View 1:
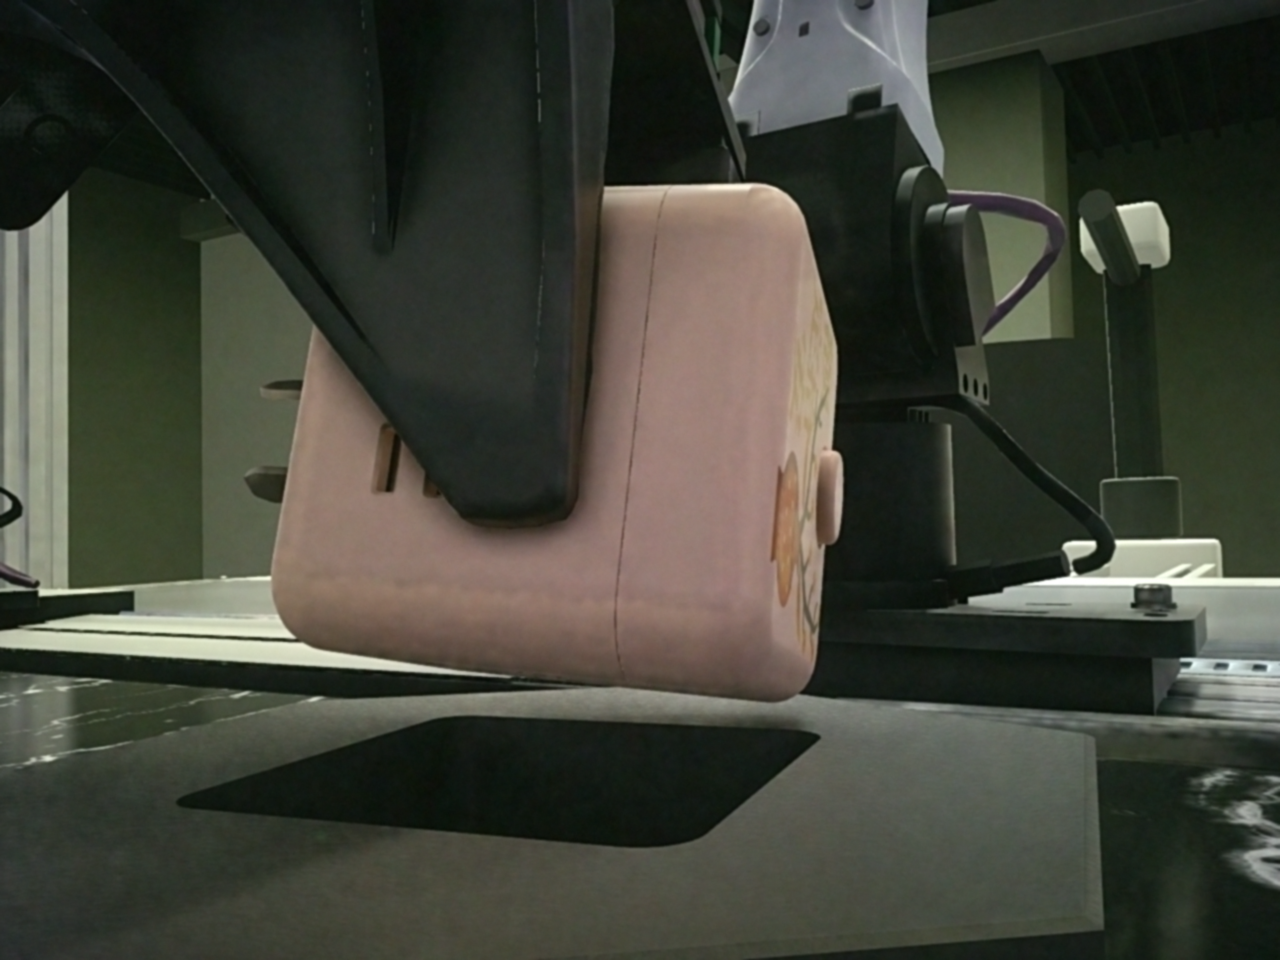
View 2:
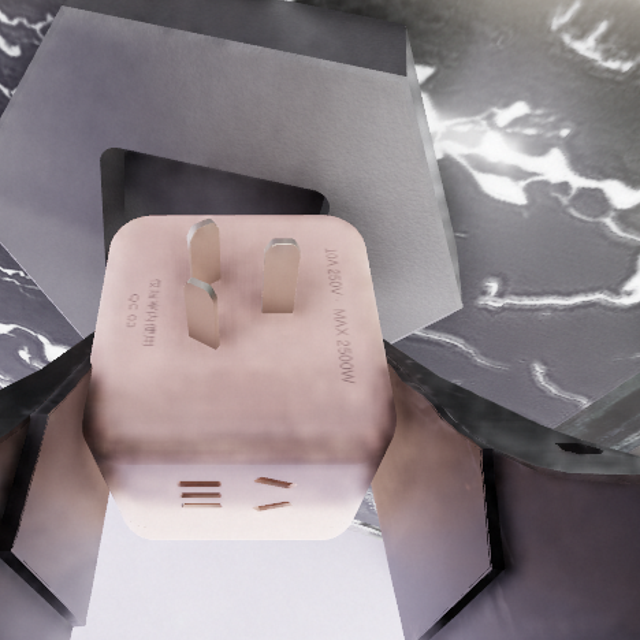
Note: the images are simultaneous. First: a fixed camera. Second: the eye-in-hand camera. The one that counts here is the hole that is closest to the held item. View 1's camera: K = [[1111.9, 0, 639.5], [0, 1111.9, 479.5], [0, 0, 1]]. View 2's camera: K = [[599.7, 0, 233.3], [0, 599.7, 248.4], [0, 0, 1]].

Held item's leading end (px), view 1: (565, 678)
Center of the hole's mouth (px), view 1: (532, 763)
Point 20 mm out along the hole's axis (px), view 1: (529, 595)
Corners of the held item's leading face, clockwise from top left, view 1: (273, 644), (743, 692), (799, 706), (449, 670)
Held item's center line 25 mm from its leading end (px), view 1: (588, 489)
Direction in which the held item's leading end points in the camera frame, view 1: [-0.11, 0.97, -0.20]
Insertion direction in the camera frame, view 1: [0.02, 1.00, -0.04]
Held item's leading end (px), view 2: (237, 281)
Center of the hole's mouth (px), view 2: (205, 251)
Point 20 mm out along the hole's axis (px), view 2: (187, 306)
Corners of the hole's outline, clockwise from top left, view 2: (99, 143), (334, 194), (288, 337), (107, 295)
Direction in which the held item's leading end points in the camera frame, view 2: [0.00, -0.76, 0.64]
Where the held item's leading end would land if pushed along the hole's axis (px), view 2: (243, 258)
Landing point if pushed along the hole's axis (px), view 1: (567, 746)

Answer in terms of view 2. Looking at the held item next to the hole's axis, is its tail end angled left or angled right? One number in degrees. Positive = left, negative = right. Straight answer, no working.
-11

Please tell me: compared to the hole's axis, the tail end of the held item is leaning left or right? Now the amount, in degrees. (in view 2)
Right, 11°

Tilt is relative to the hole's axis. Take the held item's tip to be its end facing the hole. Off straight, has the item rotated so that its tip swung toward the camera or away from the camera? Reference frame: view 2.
Toward the camera

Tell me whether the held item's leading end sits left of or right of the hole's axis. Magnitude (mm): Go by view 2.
Right, 11 mm

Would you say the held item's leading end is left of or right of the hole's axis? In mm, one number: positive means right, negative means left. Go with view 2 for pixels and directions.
11

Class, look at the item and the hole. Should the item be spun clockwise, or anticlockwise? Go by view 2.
clockwise

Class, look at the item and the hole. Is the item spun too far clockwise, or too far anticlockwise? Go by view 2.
anticlockwise
